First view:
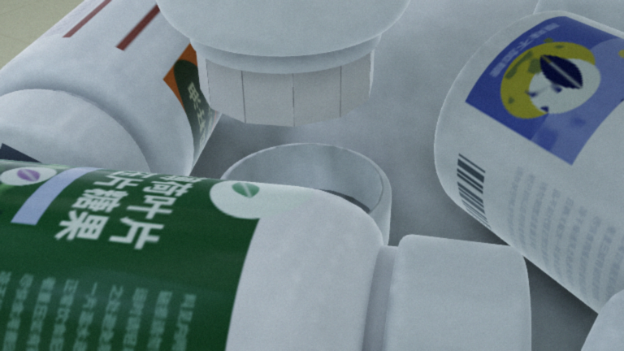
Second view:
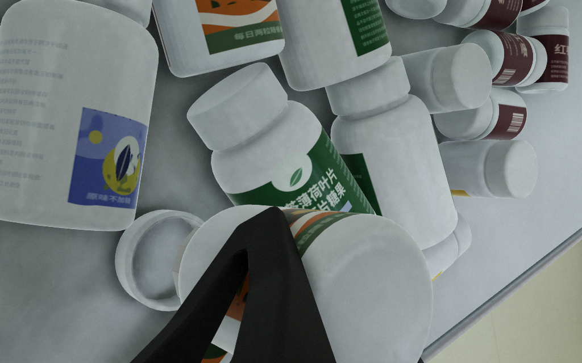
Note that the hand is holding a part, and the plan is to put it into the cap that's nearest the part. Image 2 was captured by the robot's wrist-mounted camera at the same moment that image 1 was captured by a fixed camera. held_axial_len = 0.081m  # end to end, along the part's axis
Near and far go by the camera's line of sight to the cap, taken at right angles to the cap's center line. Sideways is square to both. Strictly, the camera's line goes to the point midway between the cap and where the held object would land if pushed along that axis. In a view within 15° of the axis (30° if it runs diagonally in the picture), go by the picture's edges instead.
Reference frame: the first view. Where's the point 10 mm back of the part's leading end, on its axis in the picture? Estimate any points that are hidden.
(285,36)
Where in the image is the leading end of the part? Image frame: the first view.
(287,83)
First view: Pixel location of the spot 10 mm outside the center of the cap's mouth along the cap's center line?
(300,147)
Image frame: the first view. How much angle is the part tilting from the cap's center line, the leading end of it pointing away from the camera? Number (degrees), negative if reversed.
0
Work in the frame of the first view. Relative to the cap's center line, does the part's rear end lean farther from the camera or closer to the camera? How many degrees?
0°
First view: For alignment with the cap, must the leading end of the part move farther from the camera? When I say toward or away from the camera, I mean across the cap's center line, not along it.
Yes
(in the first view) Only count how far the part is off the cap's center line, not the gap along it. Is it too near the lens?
Yes
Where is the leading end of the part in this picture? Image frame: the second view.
(216,267)
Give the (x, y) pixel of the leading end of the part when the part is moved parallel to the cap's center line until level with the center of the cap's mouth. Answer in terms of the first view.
(293,194)
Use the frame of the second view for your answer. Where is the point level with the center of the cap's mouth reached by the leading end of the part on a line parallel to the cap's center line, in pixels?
(184,257)
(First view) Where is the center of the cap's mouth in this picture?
(302,185)
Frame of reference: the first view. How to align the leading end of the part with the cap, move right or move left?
Right
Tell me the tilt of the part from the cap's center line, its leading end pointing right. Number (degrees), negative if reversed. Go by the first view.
-1
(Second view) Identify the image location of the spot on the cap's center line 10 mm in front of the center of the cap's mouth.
(187,265)
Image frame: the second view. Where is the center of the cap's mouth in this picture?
(175,261)
